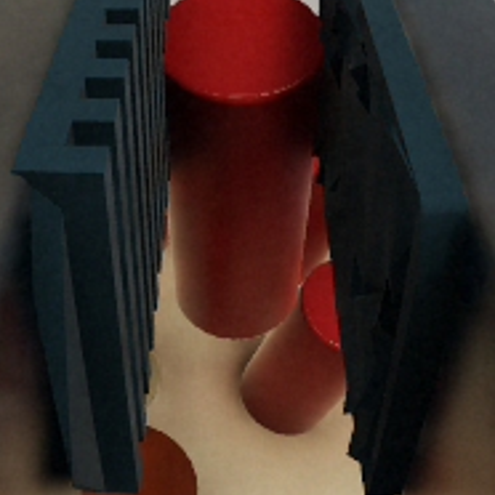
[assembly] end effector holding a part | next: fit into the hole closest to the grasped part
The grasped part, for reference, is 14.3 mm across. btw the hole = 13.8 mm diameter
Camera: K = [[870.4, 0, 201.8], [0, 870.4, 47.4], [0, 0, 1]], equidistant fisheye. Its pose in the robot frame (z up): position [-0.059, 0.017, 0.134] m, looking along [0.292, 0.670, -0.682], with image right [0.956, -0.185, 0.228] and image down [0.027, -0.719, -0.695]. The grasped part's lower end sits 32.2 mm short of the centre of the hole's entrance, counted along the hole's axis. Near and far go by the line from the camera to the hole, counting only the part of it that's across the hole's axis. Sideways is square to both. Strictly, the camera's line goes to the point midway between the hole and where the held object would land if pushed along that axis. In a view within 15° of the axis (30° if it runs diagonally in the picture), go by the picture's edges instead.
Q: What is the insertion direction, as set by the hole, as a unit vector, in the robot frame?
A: [0.00, 0.00, -1.00]
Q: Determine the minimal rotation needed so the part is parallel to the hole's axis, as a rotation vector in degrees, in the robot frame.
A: [3, 14, 0]
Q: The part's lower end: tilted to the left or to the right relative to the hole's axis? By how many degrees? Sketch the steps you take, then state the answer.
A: Lower end at (236,287)
30 mm back along its center line: (239,118)
If it were straight, that would be at (321,125)
The difference has a component of 78.4 px to the left
At about 11.05 px/mm, that's 78.4 / 11.05 = 7.1 mm
Its upper end leans asin(7.1 / 30) = 14° that way, so its lower end points to the right
Answer: 14° right
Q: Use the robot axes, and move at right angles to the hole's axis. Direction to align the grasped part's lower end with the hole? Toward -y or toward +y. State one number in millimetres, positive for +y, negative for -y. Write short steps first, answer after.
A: Move to the right ≈ -10.0 mm, along [0.85, -0.52, 0.00]
Move away from the viewer ≈ -1.4 mm, along [0.52, 0.85, 0.00]
y: -10.0 × -0.52 + -1.4 × 0.85 = 4.0 mm
Answer: +4.0
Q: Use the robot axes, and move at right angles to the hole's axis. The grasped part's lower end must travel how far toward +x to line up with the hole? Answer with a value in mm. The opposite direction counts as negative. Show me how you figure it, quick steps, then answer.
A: Move to the right ≈ -10.0 mm, along [0.85, -0.52, 0.00]
Move away from the viewer ≈ -1.4 mm, along [0.52, 0.85, 0.00]
x: -10.0 × 0.85 + -1.4 × 0.52 = -9.2 mm
Answer: -9.2
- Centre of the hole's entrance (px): (113,371)
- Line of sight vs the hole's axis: 25°
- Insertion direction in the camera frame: [-0.23, 0.70, 0.68]
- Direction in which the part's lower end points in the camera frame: [0.02, 0.72, 0.69]
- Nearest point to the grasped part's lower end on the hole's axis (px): (153,262)
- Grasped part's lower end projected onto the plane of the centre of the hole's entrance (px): (179,391)
